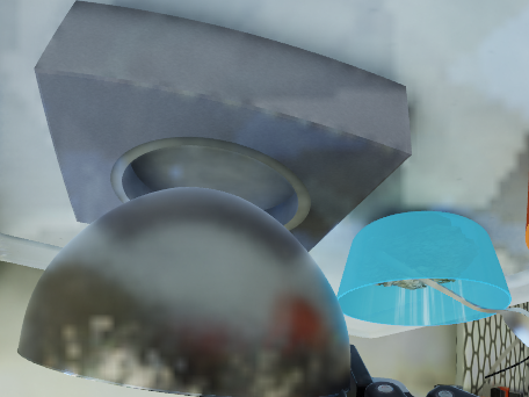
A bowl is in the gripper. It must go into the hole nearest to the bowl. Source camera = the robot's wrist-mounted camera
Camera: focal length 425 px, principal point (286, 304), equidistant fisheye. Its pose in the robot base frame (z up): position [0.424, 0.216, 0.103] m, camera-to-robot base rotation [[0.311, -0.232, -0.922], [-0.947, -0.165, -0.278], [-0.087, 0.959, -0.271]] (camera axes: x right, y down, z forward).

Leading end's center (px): (207, 201)
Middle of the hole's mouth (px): (208, 198)
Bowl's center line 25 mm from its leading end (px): (196, 265)
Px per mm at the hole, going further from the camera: 1.1
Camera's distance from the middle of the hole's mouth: 19.3 cm
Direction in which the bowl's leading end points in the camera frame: [0.13, -0.99, 0.07]
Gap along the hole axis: 14.6 mm
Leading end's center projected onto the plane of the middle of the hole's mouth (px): (213, 170)
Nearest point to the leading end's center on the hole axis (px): (203, 227)
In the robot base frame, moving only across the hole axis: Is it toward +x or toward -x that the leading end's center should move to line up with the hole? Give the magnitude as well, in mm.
24.2 mm -x
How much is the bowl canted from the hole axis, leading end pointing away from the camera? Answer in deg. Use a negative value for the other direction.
-12
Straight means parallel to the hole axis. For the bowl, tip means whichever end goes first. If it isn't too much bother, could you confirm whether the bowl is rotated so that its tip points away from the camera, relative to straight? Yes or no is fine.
No
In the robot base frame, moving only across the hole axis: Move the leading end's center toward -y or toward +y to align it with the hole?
-y
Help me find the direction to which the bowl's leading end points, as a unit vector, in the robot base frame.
[0.21, 0.03, -0.98]
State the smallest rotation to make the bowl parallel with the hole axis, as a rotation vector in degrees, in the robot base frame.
[-1, 12, 0]
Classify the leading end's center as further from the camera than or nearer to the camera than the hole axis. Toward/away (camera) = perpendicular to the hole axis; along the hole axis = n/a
Nearer
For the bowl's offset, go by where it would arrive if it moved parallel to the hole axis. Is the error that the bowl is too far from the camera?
No
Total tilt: 12°
